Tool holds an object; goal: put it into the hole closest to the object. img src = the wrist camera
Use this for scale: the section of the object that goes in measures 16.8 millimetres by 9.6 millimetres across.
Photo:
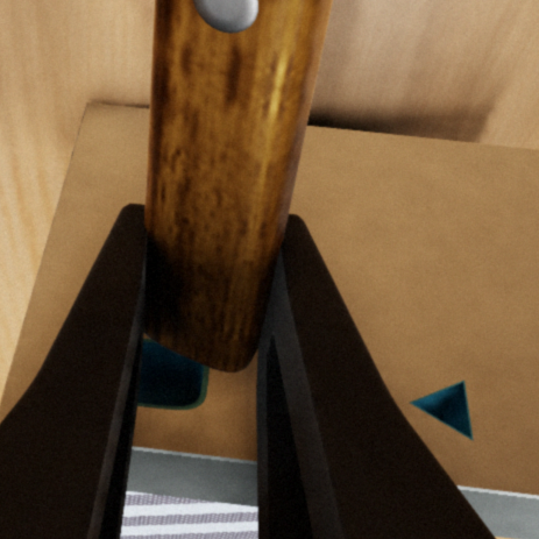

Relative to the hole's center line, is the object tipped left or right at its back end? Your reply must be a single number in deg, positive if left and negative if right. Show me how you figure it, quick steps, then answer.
Leading end at (199, 341)
50 mm back along its center line: (237, 41)
If it were straight, that would be at (234, 42)
The difference has a component of 3.2 px right
At about 10.71 px/mm, that's 3.2 / 10.71 = 0.3 mm
Its back end leans asin(0.3 / 50) = 0° that way
=> 0
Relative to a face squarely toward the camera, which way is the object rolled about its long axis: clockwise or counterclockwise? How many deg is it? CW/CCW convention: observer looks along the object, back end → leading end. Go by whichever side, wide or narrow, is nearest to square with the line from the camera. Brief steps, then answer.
Across its leading end, its midline runs from (155, 322) to (245, 361)
Square to the camera, that would run from (150, 334) to (249, 347)
So it's rolled about 19° clockwise
=> 19 degrees clockwise
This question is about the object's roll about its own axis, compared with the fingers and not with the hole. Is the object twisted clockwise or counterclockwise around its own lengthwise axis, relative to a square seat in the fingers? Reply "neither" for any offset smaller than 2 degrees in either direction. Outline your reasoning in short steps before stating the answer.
Across its leading end, its midline runs from (155, 322) to (245, 361)
Square in the fingers, that would run from (150, 338) to (249, 344)
So it's rolled about 24° clockwise
=> clockwise
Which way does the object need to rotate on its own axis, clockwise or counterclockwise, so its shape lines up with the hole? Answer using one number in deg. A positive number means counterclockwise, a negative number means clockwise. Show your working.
Across its leading end, its midline runs from (155, 322) to (245, 361)
Matched to the hole, that would run from (150, 335) to (249, 347)
So it's rolled about 20° clockwise
=> 20
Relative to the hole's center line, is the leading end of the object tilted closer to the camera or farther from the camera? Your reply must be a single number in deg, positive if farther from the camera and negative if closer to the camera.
0
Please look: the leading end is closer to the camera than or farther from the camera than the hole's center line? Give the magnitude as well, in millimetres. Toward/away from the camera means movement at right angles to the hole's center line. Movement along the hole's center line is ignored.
0.8 mm closer
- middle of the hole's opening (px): (144, 371)
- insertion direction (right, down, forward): [-0.04, 0.63, 0.78]
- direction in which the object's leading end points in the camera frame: [-0.05, 0.63, 0.77]
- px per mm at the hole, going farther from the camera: 5.6
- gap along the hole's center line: 10.6 mm
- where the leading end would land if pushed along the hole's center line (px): (195, 379)
